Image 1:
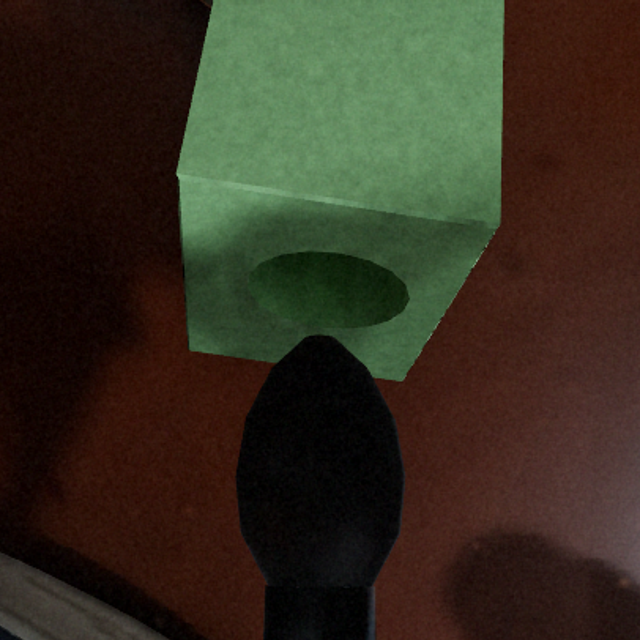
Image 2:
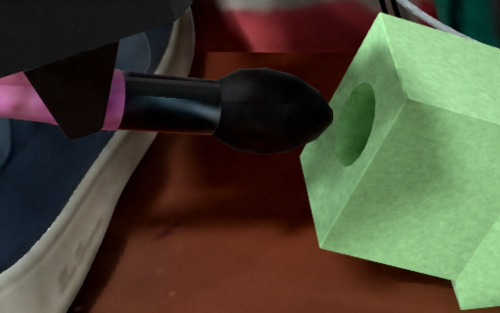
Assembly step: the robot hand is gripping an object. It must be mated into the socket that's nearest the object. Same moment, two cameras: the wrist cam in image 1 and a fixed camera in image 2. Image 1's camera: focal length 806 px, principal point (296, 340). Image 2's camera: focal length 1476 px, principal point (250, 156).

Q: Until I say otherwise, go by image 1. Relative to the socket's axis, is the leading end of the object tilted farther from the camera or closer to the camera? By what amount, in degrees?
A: 8 degrees closer
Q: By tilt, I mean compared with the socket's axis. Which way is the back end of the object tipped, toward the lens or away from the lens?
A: Away from the lens
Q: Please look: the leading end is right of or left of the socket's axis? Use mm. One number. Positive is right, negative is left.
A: -0.4
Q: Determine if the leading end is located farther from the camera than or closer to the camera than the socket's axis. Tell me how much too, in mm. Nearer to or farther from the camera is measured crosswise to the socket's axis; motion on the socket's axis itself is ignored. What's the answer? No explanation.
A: 0.1 mm closer
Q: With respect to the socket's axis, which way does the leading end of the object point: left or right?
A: left
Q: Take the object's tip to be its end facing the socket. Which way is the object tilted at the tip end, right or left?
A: Left
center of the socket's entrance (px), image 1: (327, 293)
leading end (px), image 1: (319, 339)
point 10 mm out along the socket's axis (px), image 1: (321, 346)
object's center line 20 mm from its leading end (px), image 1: (319, 458)
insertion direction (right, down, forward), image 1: [0.12, -0.91, 0.41]
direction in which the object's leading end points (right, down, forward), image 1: [0.01, -0.96, 0.28]
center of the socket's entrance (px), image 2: (354, 124)
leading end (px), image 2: (330, 116)
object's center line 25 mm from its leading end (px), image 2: (256, 110)
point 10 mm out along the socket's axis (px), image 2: (326, 116)
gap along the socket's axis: 8.8 mm
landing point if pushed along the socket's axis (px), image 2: (354, 123)
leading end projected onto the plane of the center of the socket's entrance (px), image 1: (325, 292)
